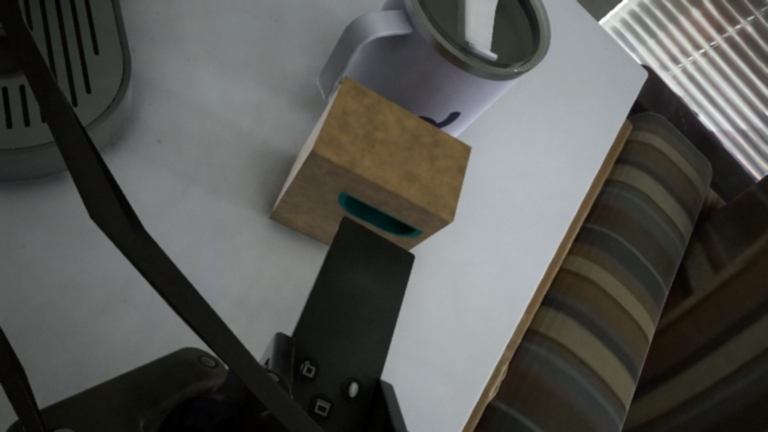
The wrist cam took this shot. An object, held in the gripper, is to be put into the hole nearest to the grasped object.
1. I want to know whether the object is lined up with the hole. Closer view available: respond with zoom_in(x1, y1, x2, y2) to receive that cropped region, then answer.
zoom_in(200, 42, 590, 432)
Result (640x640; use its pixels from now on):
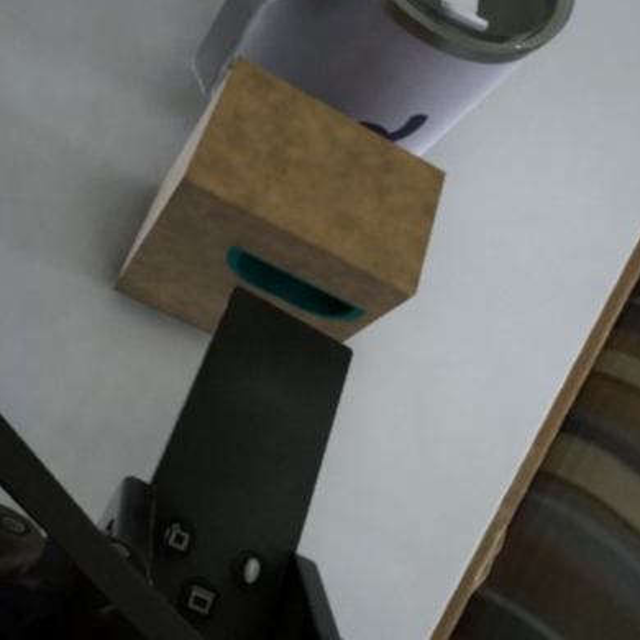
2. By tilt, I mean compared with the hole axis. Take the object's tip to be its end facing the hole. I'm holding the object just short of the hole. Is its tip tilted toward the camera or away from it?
Away from the camera.
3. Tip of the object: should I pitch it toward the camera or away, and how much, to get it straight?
Toward, 9°
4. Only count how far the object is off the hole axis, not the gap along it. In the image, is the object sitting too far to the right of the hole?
Yes
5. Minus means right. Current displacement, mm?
-2 mm
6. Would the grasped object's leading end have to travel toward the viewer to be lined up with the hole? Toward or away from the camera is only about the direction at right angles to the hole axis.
No
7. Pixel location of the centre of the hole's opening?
x=290, y=289
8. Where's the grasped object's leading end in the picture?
x=286, y=327
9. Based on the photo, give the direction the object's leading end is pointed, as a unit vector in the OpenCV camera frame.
[0.27, -0.73, 0.63]
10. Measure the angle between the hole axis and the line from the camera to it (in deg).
61°
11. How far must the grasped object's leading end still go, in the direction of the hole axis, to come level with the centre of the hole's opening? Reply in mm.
18 mm
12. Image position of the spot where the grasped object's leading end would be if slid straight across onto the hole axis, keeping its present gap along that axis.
x=272, y=340
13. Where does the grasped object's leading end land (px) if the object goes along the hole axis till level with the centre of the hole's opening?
x=303, y=274
